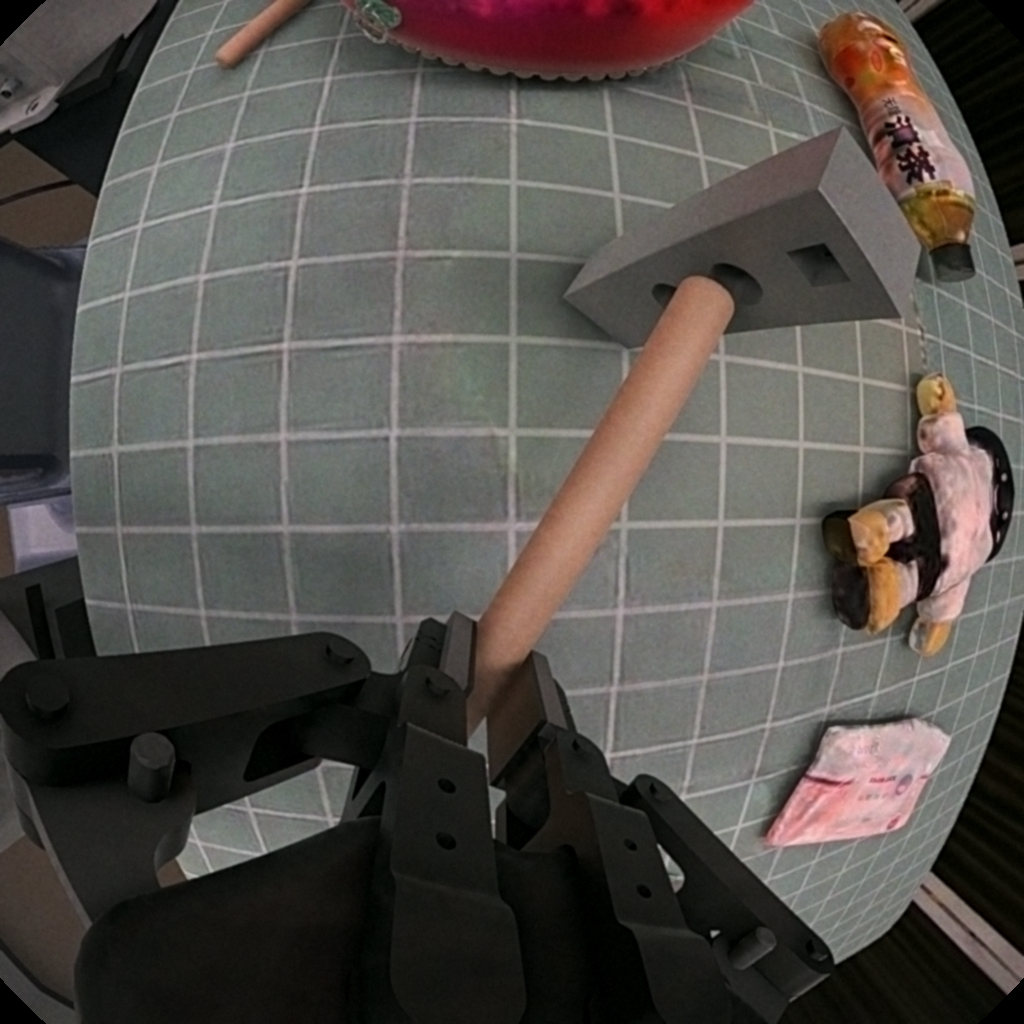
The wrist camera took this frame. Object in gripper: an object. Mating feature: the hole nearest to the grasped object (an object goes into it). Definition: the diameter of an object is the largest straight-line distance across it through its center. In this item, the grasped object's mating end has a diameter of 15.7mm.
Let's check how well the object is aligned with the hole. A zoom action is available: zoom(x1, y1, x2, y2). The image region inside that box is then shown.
zoom(560, 140, 850, 430)
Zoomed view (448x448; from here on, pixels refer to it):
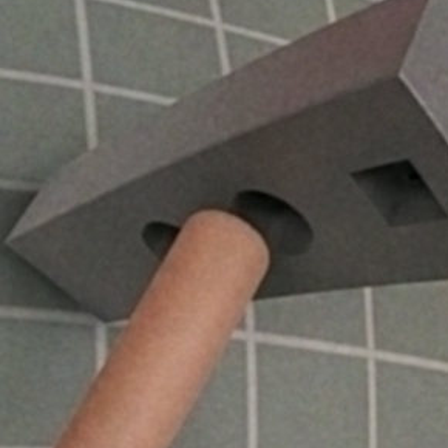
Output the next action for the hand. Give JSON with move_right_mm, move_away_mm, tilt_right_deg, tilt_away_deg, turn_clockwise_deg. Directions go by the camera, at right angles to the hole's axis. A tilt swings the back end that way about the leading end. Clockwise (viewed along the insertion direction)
{"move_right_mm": 4.8, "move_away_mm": 0.3, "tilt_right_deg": 0, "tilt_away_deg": -5, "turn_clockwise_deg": 0}
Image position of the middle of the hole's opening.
(270, 223)
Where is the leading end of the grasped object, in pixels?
(234, 231)
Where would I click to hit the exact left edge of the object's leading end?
(198, 211)
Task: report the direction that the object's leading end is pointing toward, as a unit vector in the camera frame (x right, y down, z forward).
[0.51, -0.85, -0.12]
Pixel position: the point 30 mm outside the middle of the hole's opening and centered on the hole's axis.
(198, 355)
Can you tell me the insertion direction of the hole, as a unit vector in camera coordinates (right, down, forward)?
[0.53, -0.85, -0.03]
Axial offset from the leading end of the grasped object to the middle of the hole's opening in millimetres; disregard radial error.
5.8 mm
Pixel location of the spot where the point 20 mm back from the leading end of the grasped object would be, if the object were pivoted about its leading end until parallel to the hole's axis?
(184, 318)
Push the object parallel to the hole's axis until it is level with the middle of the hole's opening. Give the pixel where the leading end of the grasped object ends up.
(247, 208)
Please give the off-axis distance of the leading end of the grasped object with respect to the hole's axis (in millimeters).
4.8
